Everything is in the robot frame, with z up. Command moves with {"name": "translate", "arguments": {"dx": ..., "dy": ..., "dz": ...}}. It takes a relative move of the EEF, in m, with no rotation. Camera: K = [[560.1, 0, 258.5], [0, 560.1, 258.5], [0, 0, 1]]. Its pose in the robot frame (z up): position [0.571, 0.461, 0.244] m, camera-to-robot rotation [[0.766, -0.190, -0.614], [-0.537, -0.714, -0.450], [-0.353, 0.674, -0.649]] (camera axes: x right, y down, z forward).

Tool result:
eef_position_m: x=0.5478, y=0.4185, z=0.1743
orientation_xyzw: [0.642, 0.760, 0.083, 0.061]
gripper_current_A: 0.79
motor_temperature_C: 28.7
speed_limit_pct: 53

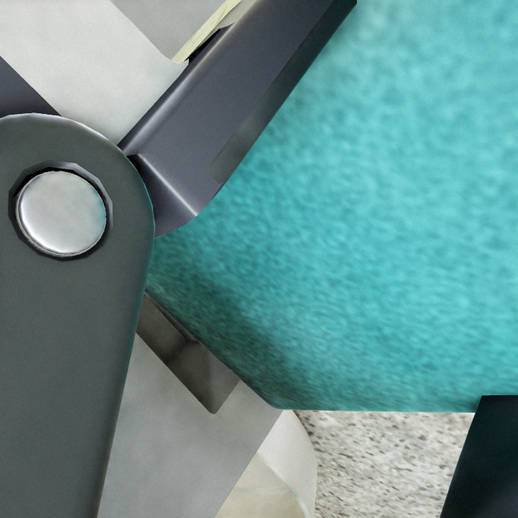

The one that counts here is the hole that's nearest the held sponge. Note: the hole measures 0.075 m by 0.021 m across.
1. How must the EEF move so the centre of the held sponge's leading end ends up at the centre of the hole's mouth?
{"name": "translate", "arguments": {"dx": -0.0102, "dy": 0.0027, "dz": 0.0014}}
